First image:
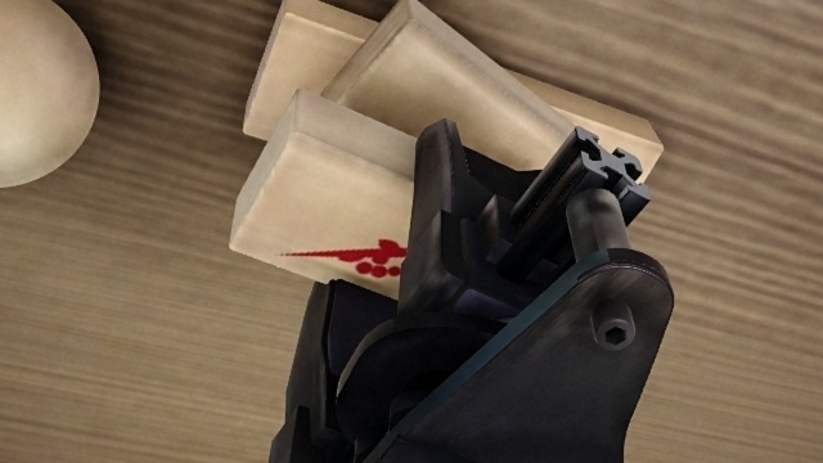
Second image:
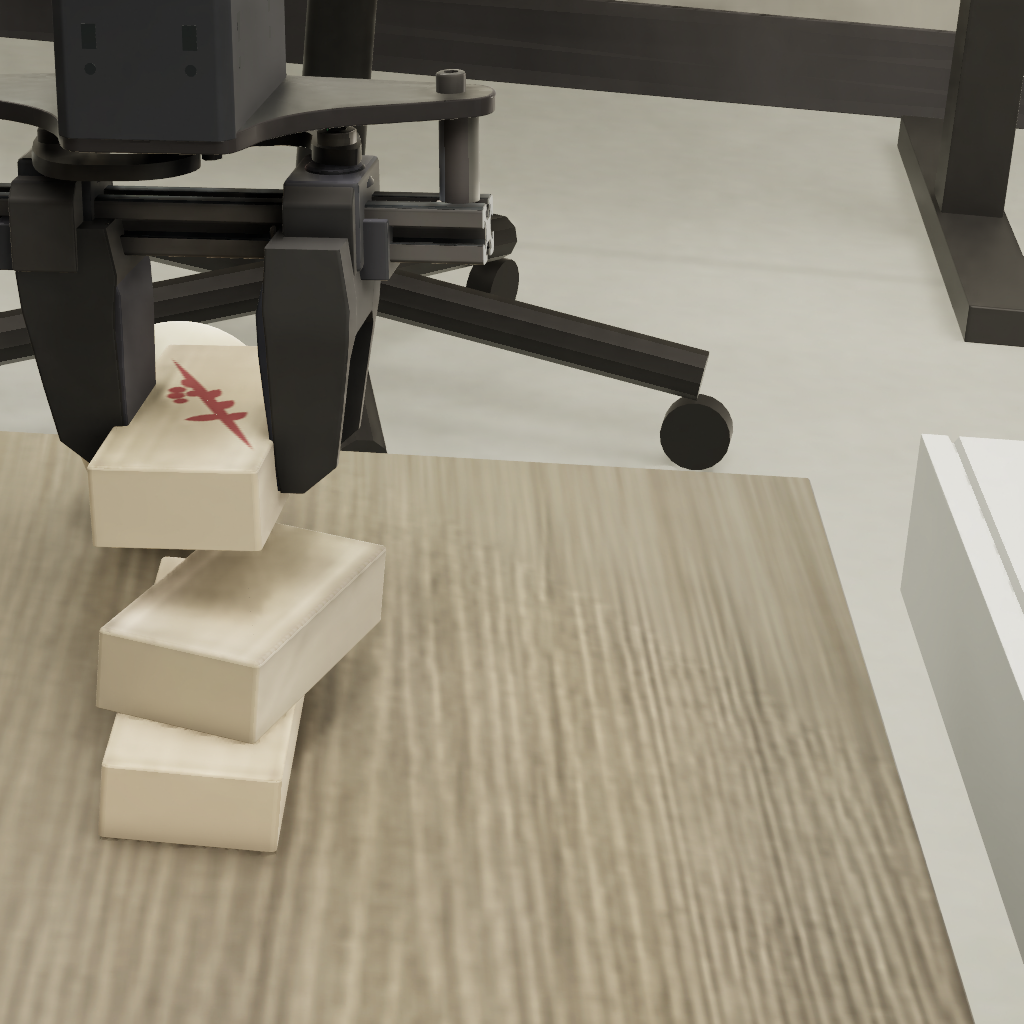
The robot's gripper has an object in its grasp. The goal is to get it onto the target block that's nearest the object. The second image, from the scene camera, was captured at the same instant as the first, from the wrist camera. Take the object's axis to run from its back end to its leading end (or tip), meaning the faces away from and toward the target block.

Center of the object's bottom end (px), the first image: (410, 204)
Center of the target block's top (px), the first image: (476, 157)
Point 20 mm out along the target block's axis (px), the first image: (489, 208)
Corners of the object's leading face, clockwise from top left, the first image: (298, 85), (581, 209), (502, 303), (235, 200)
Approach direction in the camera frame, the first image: [-0.07, -0.55, 0.83]
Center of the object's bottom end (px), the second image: (214, 482)
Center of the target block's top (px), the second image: (247, 584)
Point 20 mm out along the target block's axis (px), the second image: (255, 477)
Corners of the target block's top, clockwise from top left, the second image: (94, 627), (236, 511), (390, 544), (260, 665)
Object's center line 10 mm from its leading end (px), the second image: (211, 428)
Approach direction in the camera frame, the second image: [-0.09, 0.93, 0.36]
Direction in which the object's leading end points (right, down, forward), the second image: [0.03, 0.93, 0.38]
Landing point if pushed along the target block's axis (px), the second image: (209, 553)
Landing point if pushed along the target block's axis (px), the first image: (406, 170)
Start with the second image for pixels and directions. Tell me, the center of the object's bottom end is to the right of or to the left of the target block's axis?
Left
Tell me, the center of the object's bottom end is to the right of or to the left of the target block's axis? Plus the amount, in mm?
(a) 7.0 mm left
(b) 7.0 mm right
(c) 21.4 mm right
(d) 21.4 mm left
a
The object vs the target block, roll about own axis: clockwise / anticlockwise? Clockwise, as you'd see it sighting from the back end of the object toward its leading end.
Anticlockwise
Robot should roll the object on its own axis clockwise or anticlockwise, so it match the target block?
clockwise
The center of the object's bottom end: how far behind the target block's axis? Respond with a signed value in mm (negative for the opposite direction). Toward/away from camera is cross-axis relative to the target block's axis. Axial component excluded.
13.1
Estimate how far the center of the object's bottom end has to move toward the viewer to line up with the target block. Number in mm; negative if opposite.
13.1
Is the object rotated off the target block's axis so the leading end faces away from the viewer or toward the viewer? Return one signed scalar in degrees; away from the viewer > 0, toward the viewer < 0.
0
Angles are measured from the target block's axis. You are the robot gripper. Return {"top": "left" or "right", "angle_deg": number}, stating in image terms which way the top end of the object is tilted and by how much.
{"top": "left", "angle_deg": 7}
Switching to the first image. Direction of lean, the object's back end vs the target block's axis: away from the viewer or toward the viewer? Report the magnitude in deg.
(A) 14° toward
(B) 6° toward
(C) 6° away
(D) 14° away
C
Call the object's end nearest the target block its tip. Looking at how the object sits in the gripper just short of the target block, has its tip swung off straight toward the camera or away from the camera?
Its tip has swung 6° toward the camera.
